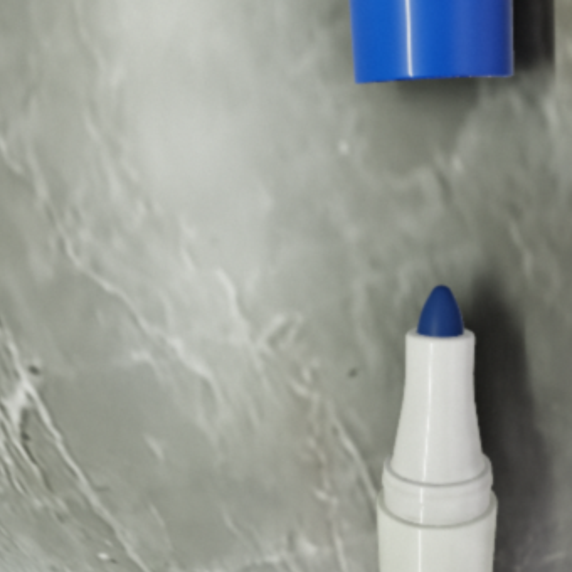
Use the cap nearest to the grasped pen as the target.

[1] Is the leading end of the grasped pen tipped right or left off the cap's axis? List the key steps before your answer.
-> Leading end at (441, 284)
30 mm back along its center line: (436, 544)
If it were straight, that would be at (454, 510)
The difference has a component of 18.9 px left
At about 8.11 px/mm, that's 18.9 / 8.11 = 2.3 mm
Its rear end leans asin(2.3 / 30) = 4° that way, so its leading end points right
Answer: right
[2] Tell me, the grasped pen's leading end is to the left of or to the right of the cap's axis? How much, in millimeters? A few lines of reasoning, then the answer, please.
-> Leading end at (441, 284), cap at (434, 77)
Gap along the axis ≈ 20.3 mm
Pushed straight in, it lands at (431, 77)
Its miss has a component of 2.3 px left
Scale that way ≈ 11.48 px/mm
Offset = 2.3 / 11.48 = 0.2 mm
Answer: left, 0.2 mm
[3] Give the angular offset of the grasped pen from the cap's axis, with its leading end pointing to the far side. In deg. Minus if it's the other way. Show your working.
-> Leading end at (441, 284)
30 mm back along its center line: (436, 544)
If it were straight, that would be at (454, 510)
The difference has a component of 37.3 px to the near side
At about 5.68 px/mm, that's 37.3 / 5.68 = 6.6 mm
Its rear end leans asin(6.6 / 30) = 13° that way, so its leading end points to the far side
Answer: +13
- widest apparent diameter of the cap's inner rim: 137 px
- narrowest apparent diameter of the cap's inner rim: 3 px
